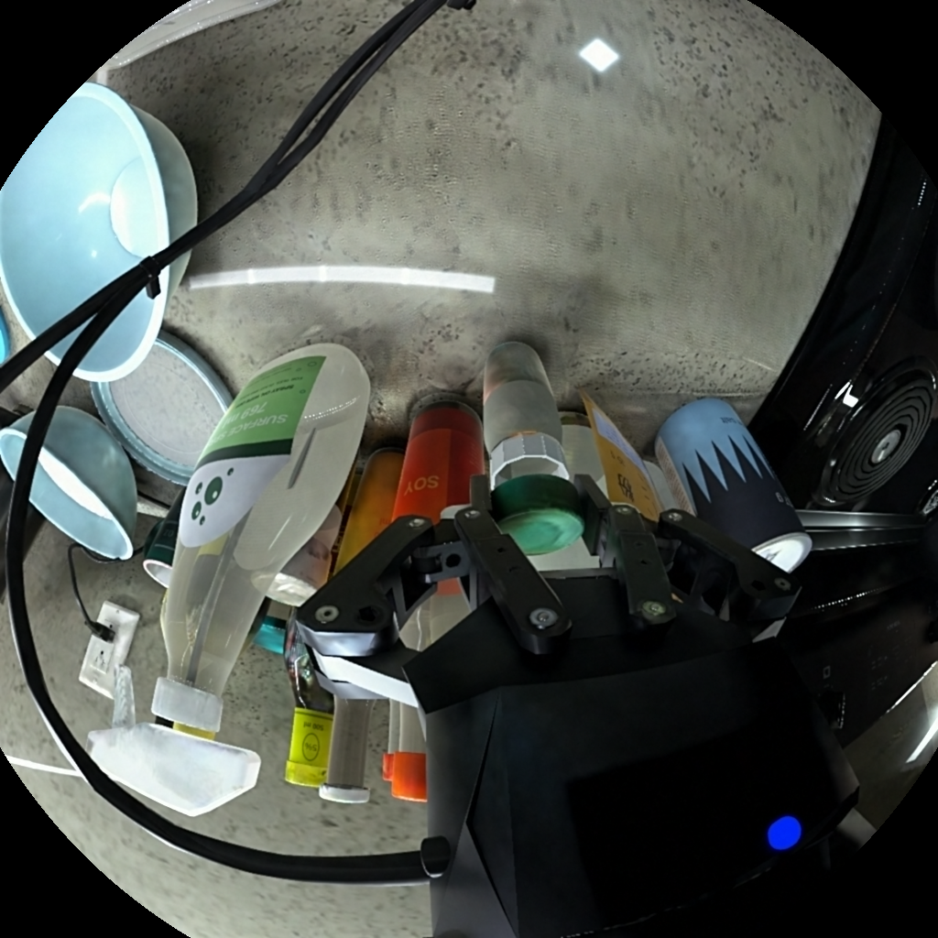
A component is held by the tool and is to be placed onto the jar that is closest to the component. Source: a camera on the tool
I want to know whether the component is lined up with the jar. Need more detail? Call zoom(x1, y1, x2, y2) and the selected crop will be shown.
zoom(470, 410, 610, 550)
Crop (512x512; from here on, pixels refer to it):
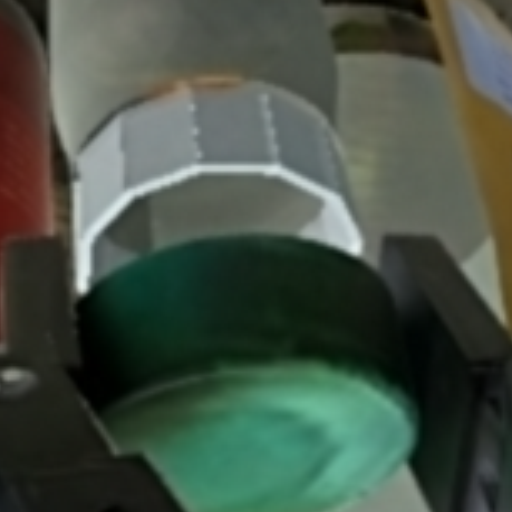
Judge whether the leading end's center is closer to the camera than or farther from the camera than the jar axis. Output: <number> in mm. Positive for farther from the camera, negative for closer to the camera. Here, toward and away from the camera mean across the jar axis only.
-0.6
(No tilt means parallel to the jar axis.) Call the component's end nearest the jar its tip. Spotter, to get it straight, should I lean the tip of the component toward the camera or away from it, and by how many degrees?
Away from the camera, 4.0°
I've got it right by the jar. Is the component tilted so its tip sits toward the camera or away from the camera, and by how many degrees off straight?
Tip toward the camera, 4.0°
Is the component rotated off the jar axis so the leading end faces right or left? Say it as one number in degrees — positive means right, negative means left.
-0.2
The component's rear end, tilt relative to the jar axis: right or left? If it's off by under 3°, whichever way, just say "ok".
ok
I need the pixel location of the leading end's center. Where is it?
[226, 334]
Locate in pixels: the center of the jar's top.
[219, 265]
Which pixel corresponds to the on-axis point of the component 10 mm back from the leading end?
[235, 405]
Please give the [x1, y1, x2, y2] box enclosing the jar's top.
[76, 163, 359, 352]
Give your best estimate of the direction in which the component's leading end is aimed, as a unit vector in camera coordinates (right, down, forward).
[-0.01, -0.77, 0.63]
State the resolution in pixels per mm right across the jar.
7.9
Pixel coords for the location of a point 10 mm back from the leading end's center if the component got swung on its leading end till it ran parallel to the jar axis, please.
[234, 402]
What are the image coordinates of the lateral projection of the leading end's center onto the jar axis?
[228, 337]
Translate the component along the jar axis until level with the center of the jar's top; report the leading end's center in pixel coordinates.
[217, 262]
